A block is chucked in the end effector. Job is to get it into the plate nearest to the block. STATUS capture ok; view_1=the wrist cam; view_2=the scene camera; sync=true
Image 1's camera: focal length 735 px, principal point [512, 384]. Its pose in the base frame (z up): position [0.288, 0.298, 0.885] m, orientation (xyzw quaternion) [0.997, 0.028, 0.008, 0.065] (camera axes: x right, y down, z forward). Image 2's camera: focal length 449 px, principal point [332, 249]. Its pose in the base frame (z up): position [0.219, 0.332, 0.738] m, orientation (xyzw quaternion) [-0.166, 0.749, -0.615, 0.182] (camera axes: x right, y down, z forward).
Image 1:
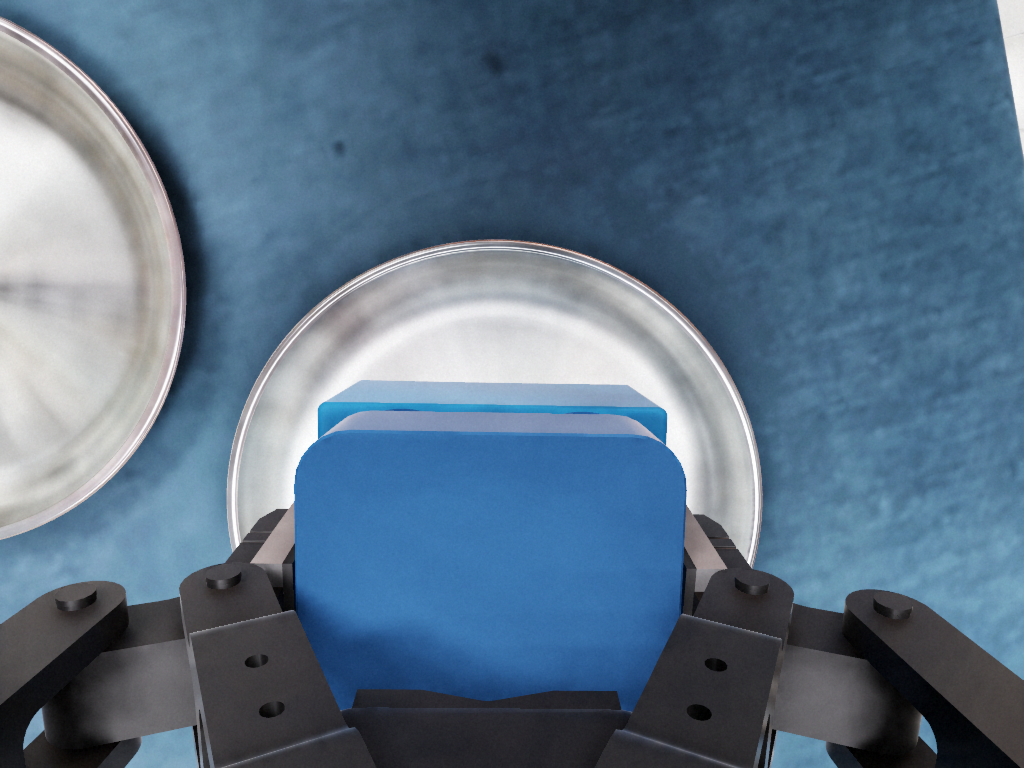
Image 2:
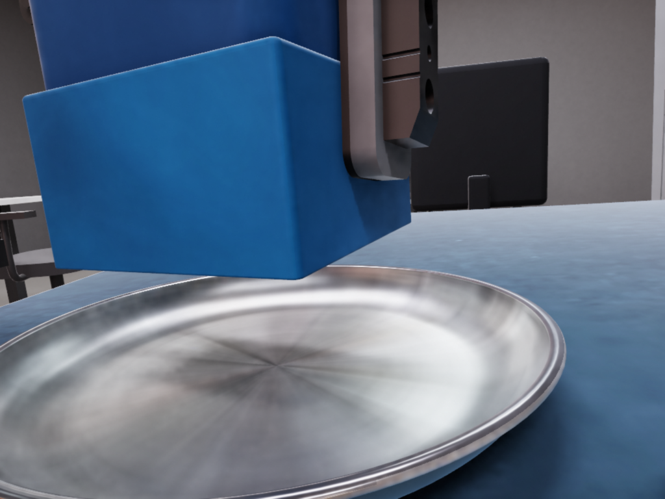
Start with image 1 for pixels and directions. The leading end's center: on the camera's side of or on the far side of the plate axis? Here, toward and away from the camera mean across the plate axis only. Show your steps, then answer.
Image 1: leading end at [492, 516], plate at [496, 512]
Image 2: leading end at [254, 242], plate at [272, 320]
Let g be the gap along the axis, d the offset away from image 1's camera, and s the offset to the right in image 1
s ≈ -1.1 mm
In image 1 it looks 1.1 mm out along the axis: 0.3 g + 0.95 d + 0.01 s = 1.1
In image 2 it looks 19.5 mm out along the axis: 0.95 g + 0.25 d + 0.19 s = 19.5
Solving: g = 22.3 mm, d = -5.9 mm
=> camera's side
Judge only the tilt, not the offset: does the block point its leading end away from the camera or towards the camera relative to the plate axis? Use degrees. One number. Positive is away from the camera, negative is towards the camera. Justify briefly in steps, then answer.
Leading end at [492, 516]
50 mm back along its center line: [489, 607]
If it were straight, that would be at [487, 611]
The difference has a component of 3.7 px towards the camera
At about 5.86 px/mm, that's 3.7 / 5.86 = 0.6 mm
Its tail end leans asin(0.6 / 50) = 1° that way, so its leading end points away from the camera
=> 1
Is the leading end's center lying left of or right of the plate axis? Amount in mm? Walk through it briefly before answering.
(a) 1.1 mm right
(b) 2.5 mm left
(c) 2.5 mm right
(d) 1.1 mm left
Leading end at [492, 516], plate at [496, 512]
Gap along the axis ≈ 22.3 mm
Pushed straight in, it lands at [493, 490]
Its miss has a component of 4.3 px left
Scale that way ≈ 3.84 px/mm
Offset = 4.3 / 3.84 = 1.1 mm
=> d
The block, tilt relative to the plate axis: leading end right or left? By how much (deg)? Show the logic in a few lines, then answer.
Leading end at [492, 516]
50 mm back along its center line: [489, 607]
If it were straight, that would be at [487, 611]
The difference has a component of 1.9 px right
At about 6.16 px/mm, that's 1.9 / 6.16 = 0.3 mm
Its tail end leans asin(0.3 / 50) = 0° that way
=> 0 degrees
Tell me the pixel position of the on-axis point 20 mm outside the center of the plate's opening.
[496, 537]
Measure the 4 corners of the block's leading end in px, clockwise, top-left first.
[355, 379], [632, 384], [622, 646], [356, 644]
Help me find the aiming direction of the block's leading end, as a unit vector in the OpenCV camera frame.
[-0.02, -0.12, 0.99]
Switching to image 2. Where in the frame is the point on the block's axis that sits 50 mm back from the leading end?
[229, 25]
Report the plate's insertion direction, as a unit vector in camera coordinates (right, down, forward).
[0.07, 0.98, 0.18]
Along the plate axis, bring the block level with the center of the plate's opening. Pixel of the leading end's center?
[262, 328]
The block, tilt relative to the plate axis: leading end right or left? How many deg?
right, 1 degree
